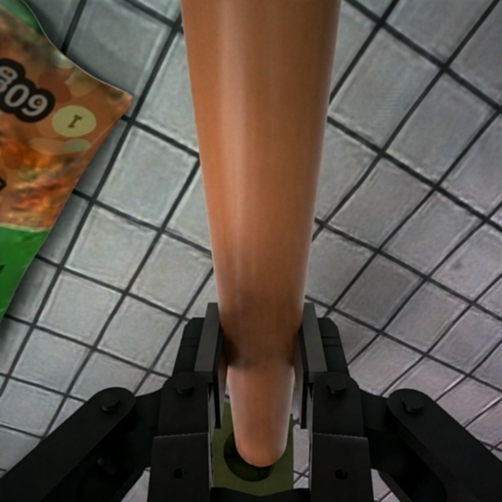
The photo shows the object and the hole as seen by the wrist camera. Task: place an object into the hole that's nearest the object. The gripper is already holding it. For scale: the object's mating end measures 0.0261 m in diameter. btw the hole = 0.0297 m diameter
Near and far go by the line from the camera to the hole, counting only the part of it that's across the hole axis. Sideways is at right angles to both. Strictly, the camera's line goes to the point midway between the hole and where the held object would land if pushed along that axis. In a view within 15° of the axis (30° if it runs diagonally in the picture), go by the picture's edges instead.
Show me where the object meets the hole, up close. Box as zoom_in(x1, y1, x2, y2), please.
zoom_in(190, 282, 410, 502)
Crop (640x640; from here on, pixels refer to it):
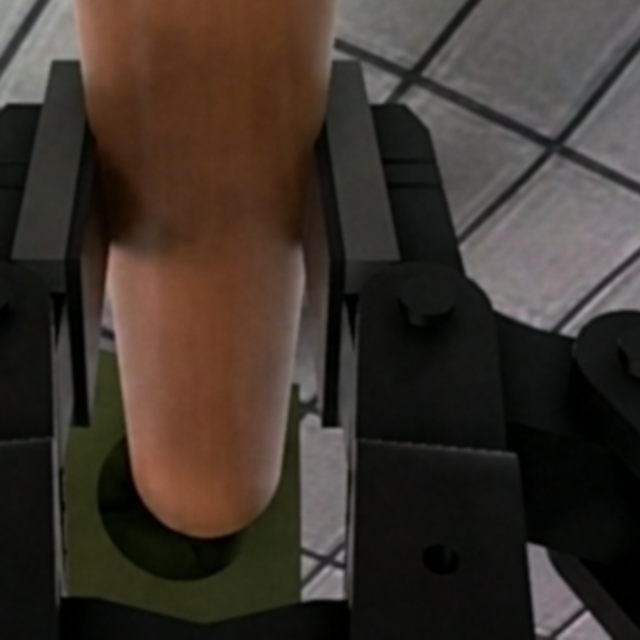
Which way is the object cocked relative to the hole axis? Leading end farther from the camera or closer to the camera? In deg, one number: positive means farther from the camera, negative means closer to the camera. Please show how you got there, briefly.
Leading end at (206, 461)
50 mm back along its center line: (207, 351)
If it were straight, that would be at (286, 311)
The difference has a component of 66.8 px closer to the camera
At about 5.64 px/mm, that's 66.8 / 5.64 = 11.8 mm
Its rear end leans asin(11.8 / 50) = 14° that way, so its leading end points farther from the camera
Answer: 14
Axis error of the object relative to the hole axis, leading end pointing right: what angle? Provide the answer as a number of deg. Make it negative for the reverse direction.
9
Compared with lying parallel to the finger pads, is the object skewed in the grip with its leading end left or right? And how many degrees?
0 degrees
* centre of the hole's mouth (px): (176, 498)
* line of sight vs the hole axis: 28 degrees
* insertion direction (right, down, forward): [-0.23, 0.71, 0.66]
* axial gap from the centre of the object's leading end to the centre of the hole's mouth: 17.5 mm
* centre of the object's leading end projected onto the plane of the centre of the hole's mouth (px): (182, 504)
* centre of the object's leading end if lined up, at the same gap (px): (199, 454)
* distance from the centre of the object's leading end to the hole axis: 1.6 mm
